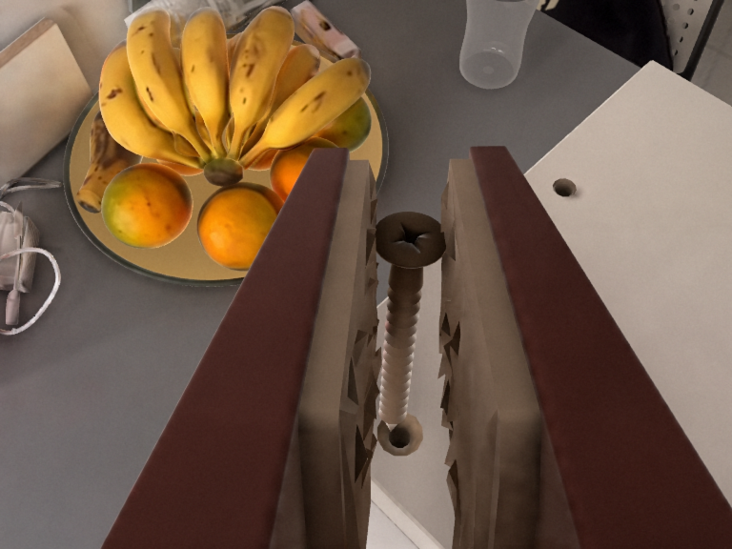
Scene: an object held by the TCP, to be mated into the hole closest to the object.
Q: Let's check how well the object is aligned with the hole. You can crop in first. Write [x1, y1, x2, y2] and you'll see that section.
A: [180, 159, 570, 549]
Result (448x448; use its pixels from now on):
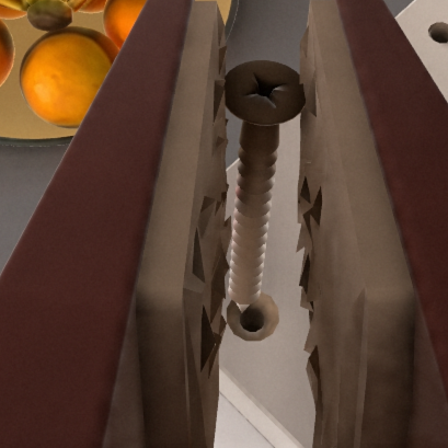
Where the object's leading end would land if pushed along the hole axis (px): [237, 363]
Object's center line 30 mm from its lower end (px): [259, 141]
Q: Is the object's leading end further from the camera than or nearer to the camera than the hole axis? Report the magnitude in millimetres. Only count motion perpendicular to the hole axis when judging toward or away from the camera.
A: Nearer, 7.1 mm
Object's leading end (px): [242, 313]
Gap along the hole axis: 22.7 mm
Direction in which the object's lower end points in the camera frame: [-0.02, 0.67, 0.74]
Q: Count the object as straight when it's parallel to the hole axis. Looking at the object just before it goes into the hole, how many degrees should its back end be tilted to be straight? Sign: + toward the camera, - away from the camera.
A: +12.2°
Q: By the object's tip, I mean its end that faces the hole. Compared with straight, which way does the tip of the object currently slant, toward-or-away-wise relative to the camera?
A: Toward the camera
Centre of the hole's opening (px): [252, 315]
